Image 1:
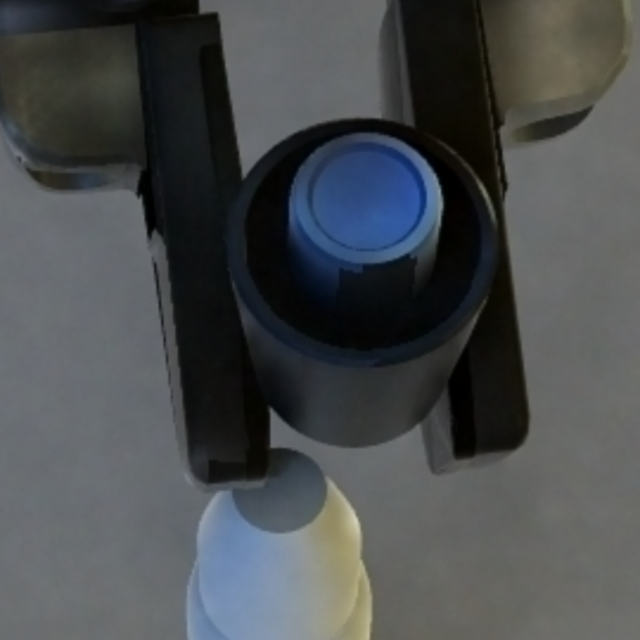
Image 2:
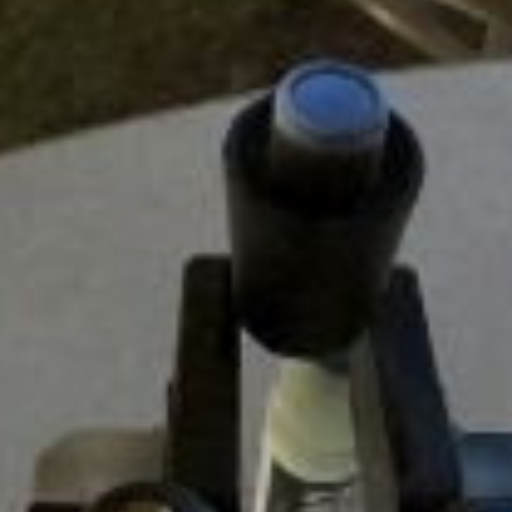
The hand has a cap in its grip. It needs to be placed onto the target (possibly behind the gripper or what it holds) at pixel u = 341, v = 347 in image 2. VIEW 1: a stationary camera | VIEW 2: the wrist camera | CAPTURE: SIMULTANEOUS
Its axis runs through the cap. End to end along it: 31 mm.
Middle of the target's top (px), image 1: (279, 489)
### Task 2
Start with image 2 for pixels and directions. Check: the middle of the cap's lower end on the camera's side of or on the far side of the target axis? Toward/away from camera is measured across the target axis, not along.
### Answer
Camera's side
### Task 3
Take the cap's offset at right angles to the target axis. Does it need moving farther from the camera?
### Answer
Yes.
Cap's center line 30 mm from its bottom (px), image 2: (332, 101)
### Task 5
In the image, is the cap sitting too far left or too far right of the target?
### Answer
Left
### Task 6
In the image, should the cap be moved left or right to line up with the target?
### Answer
Right
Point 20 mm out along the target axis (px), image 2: (360, 268)
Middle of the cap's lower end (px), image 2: (303, 304)
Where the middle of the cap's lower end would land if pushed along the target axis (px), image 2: (294, 365)
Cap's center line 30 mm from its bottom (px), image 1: (366, 200)
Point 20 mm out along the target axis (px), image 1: (280, 373)
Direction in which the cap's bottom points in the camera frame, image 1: [-0.01, 0.38, 0.92]
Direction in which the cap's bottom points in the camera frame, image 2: [-0.12, 0.66, 0.74]
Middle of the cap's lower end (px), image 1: (351, 358)
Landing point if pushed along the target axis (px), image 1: (345, 454)
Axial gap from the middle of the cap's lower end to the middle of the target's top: 16.5 mm
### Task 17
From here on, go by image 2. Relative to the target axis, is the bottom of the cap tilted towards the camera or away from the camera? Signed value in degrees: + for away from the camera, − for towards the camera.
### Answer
-9
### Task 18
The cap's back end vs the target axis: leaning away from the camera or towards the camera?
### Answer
Away
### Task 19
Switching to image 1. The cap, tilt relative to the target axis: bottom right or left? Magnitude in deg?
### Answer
Left, 1°
